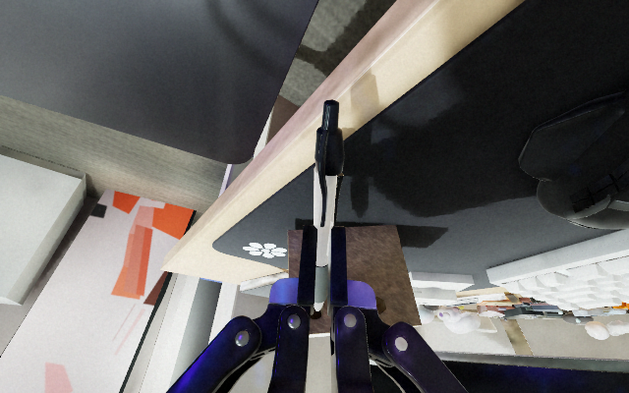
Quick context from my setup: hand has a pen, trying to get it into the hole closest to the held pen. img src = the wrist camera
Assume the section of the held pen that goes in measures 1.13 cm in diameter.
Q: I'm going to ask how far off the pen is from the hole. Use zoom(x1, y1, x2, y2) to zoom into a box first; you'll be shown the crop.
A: zoom(260, 240, 360, 340)
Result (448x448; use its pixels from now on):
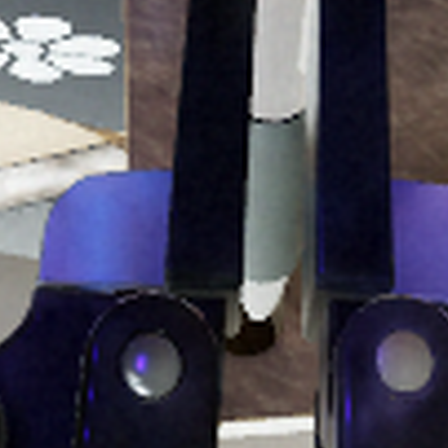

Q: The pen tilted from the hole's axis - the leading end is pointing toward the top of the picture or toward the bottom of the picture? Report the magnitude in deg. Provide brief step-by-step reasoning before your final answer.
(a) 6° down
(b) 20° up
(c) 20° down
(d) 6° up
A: Leading end at (258, 309)
50 mm back along its center line: (273, 114)
If it were straight, that would be at (277, 251)
The difference has a component of 142.4 px toward the top of the picture
At about 8.27 px/mm, that's 142.4 / 8.27 = 17.2 mm
Its tail end leans asin(17.2 / 50) = 20° that way, so its leading end points toward the bottom of the picture
So: c

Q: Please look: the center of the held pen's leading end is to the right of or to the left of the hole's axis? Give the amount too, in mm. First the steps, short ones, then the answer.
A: Leading end at (258, 309), hole at (246, 313)
Gap along the axis ≈ 7.4 mm
Pushed straight in, it lands at (256, 315)
Its miss has a component of 10.2 px to the right
Scale that way ≈ 6.21 px/mm
Offset = 10.2 / 6.21 = 1.6 mm
So: Right, 1.6 mm

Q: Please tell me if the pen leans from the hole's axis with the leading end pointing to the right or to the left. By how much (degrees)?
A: 0°

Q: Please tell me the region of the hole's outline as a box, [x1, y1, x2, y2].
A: [206, 272, 285, 357]

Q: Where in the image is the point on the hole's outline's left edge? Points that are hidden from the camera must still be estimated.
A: (206, 313)

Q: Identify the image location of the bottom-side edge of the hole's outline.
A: (246, 357)

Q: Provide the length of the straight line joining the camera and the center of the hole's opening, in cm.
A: 20.1 cm

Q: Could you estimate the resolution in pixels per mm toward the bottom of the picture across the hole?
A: 6.7

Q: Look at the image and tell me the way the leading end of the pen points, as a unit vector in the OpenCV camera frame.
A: [-0.03, 0.78, 0.62]
